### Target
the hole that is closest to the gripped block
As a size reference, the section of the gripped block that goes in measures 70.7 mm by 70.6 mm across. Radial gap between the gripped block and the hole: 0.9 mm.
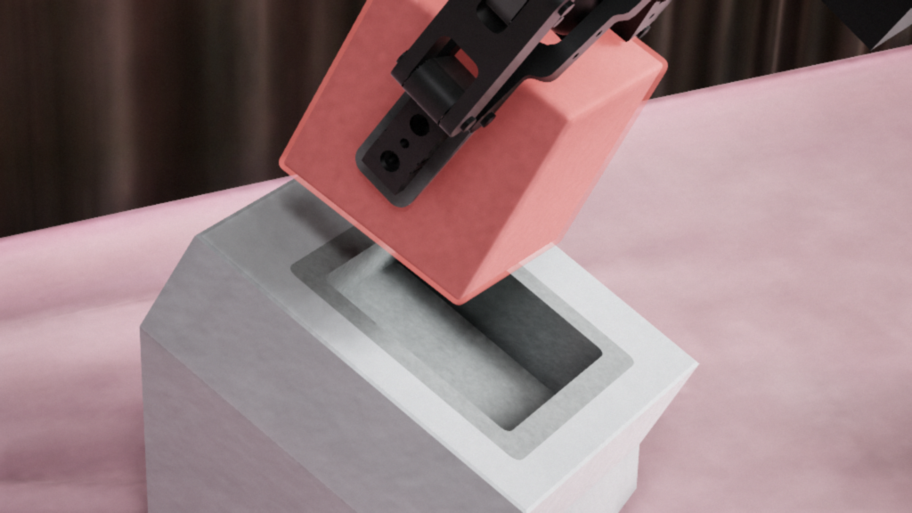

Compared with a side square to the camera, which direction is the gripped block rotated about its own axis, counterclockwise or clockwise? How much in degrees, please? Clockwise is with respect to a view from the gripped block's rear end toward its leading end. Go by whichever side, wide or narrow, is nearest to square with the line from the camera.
16° clockwise

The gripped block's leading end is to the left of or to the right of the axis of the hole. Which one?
left

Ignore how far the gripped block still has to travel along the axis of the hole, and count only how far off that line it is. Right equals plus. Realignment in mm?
30.4 mm

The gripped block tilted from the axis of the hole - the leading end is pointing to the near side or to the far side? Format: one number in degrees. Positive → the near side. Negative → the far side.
1

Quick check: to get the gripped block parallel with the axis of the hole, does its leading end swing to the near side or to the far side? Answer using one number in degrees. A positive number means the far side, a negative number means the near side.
1

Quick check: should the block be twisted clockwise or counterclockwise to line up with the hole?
counterclockwise

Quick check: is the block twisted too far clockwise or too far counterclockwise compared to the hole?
clockwise

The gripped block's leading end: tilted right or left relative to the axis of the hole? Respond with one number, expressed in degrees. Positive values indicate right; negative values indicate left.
3

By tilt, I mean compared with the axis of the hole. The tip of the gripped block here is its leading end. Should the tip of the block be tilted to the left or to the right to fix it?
The tip should be tilted to the left.

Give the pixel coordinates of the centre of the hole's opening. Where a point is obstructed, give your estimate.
x=468, y=316

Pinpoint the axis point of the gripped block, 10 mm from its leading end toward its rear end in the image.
x=436, y=179

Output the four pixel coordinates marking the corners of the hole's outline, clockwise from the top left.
x=322, y=277, x=430, y=207, x=606, y=353, x=507, y=433

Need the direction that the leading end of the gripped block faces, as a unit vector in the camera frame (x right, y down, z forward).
[-0.45, 0.75, 0.48]

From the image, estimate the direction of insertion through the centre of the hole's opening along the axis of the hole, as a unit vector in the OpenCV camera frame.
[-0.48, 0.72, 0.50]

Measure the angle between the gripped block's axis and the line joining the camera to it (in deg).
62

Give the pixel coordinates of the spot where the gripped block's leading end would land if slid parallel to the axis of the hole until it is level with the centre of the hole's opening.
x=383, y=263

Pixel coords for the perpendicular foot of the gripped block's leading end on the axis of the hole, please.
x=507, y=259

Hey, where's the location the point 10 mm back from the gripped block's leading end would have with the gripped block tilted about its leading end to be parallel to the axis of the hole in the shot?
x=437, y=181
